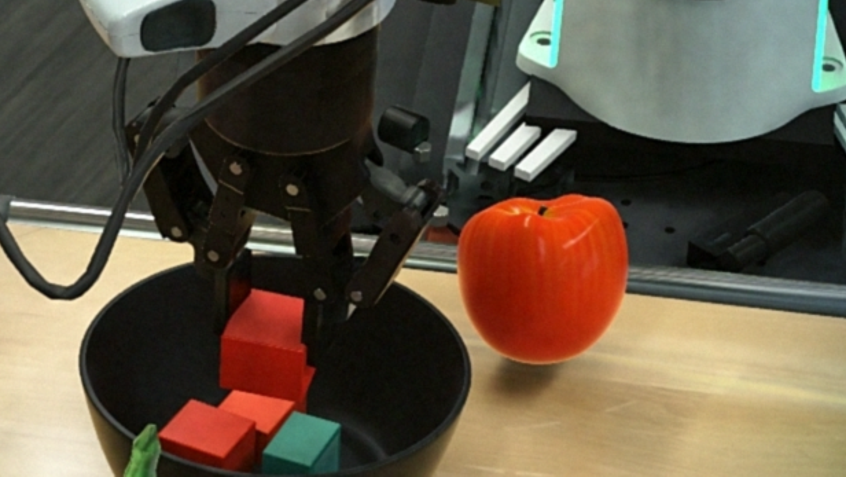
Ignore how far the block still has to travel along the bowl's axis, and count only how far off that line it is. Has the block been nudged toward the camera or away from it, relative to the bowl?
Toward it
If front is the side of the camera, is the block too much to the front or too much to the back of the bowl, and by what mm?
Too much to the front, 8.8 mm.
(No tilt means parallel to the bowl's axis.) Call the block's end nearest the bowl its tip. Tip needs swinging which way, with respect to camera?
Toward the camera.
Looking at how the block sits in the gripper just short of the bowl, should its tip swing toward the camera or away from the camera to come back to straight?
Its tip should swing 2.8° toward the camera.
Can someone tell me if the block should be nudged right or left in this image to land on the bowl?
It should be nudged right.
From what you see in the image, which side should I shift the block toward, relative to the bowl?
The right
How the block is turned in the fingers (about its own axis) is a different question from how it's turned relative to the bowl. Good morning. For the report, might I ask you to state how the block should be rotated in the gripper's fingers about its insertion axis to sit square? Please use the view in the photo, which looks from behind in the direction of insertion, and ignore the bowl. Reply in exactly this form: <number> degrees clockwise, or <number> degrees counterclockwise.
12.2 degrees clockwise
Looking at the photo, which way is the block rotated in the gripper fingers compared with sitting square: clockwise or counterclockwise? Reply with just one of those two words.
counterclockwise
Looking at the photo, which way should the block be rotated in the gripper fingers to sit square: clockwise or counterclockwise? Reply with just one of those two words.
clockwise
